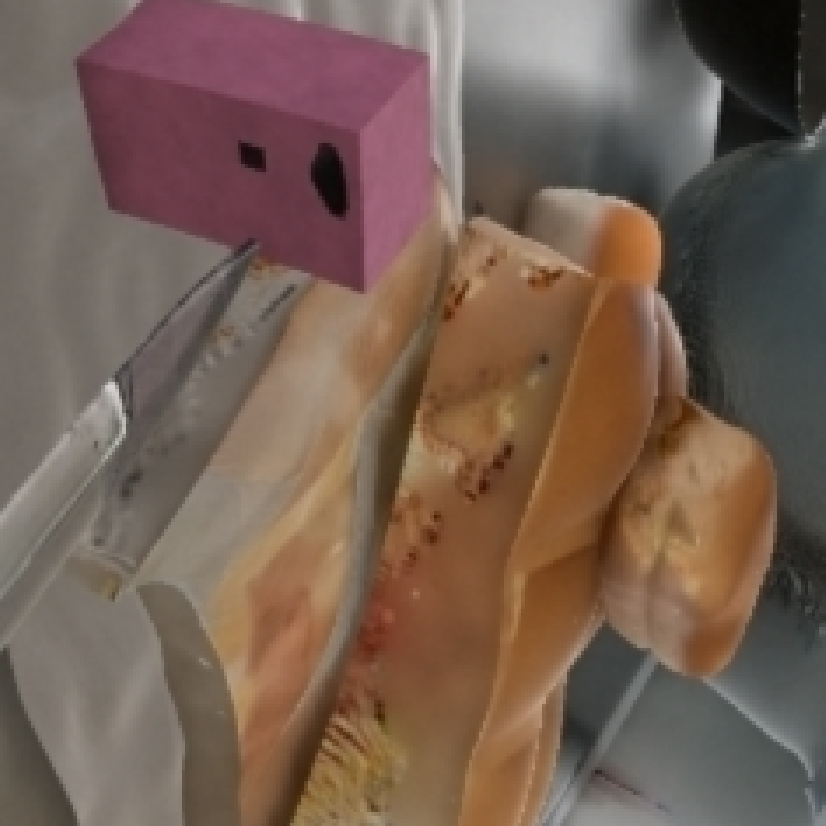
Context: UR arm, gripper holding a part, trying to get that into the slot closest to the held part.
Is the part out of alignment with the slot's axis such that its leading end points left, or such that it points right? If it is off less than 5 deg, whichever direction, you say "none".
none
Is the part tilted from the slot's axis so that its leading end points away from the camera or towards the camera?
away
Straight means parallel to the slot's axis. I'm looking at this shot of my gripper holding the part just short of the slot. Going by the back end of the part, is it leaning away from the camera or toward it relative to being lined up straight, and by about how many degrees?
Toward the camera, 15°
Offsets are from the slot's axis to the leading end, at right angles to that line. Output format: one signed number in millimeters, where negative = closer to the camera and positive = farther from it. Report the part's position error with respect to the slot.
-4.4
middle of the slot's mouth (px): (328, 180)
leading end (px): (255, 245)
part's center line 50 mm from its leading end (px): (141, 382)
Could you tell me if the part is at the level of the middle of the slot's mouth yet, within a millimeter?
no
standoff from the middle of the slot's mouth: 30.0 mm
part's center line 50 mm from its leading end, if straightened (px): (95, 422)
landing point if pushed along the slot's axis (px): (332, 160)
